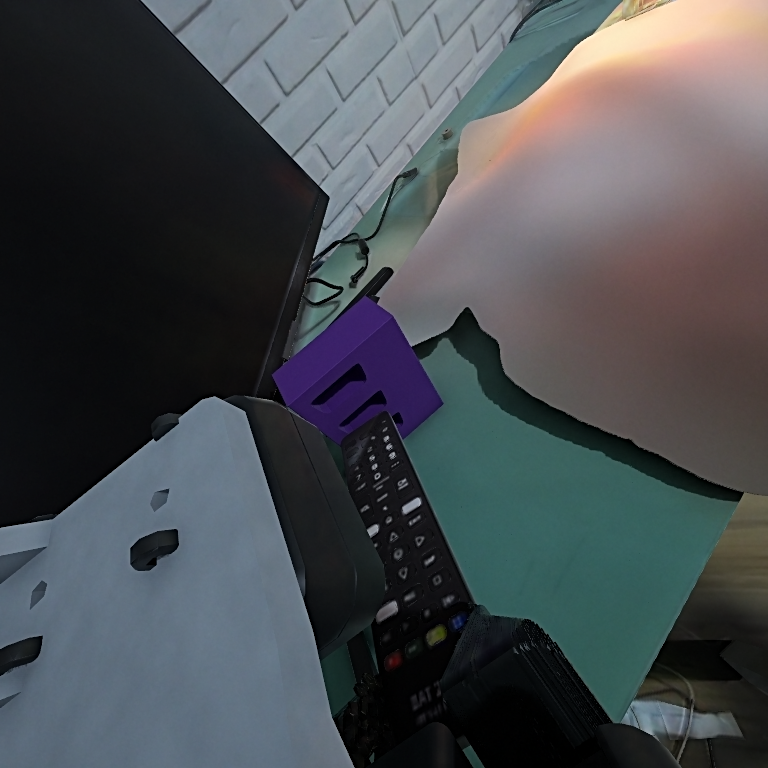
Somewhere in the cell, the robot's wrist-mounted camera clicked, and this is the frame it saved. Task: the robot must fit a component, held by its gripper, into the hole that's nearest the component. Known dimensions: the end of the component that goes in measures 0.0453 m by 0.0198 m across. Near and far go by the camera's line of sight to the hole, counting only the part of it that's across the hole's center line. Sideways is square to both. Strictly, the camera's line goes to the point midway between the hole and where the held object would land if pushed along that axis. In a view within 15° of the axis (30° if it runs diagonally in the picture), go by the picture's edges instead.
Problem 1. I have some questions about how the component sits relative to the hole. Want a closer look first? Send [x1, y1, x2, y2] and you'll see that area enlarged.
[200, 320, 570, 690]
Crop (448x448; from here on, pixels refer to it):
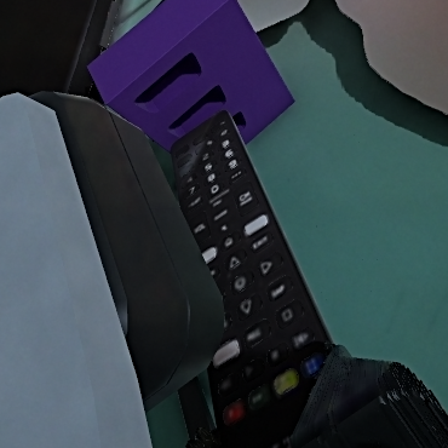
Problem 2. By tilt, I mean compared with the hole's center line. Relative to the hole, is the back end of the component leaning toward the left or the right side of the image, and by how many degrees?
Toward the left side, 11 degrees
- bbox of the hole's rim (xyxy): [167, 85, 225, 138]
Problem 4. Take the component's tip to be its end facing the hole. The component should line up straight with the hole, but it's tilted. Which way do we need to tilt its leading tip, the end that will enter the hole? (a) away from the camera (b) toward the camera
b
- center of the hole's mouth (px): (199, 113)
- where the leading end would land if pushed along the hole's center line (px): (194, 120)
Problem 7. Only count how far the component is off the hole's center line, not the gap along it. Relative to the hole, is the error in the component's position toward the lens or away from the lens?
Away from the lens
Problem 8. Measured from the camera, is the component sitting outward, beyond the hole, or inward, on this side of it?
Outward
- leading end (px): (204, 133)
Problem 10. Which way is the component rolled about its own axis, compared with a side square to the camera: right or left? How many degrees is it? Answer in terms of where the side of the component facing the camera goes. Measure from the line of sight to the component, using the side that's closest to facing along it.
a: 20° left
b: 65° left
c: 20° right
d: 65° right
a
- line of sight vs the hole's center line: 48°
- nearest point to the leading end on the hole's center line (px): (209, 127)
